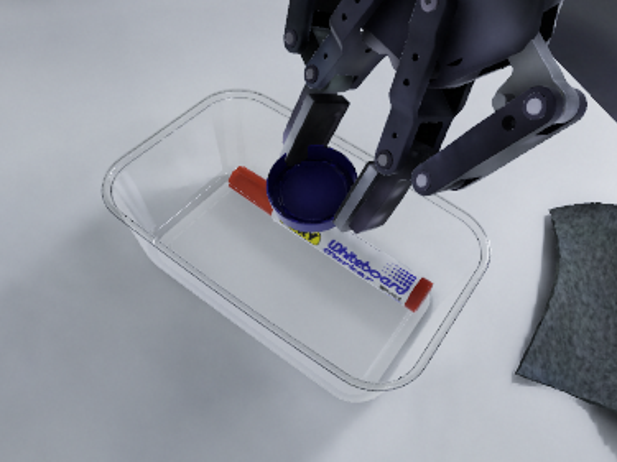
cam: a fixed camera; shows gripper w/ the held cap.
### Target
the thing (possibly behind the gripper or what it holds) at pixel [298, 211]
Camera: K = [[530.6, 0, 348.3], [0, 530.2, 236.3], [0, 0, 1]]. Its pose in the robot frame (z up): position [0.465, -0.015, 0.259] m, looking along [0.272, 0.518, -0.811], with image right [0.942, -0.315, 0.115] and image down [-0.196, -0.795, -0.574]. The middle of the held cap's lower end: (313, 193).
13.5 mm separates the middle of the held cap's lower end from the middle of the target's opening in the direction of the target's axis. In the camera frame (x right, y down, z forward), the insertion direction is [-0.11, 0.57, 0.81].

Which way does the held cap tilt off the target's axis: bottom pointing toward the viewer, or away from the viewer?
away
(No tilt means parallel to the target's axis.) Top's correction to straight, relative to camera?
10.5° away from the camera.
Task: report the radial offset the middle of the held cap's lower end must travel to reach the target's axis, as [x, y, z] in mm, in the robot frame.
[-6.6, 1.5, 0.0]
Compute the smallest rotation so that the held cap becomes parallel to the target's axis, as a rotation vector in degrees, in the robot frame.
[-7, 11, 0]
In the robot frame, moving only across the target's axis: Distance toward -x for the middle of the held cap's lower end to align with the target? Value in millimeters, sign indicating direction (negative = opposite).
6.6
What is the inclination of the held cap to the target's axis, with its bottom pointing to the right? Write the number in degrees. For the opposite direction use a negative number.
7.7
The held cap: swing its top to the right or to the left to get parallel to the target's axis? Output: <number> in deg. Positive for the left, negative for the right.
-7.7
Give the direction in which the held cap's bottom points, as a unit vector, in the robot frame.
[0.19, 0.13, -0.97]
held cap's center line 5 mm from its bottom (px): (312, 188)
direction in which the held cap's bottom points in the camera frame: [0.02, 0.42, 0.91]
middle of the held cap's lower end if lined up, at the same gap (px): (299, 193)
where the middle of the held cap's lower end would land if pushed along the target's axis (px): (312, 211)
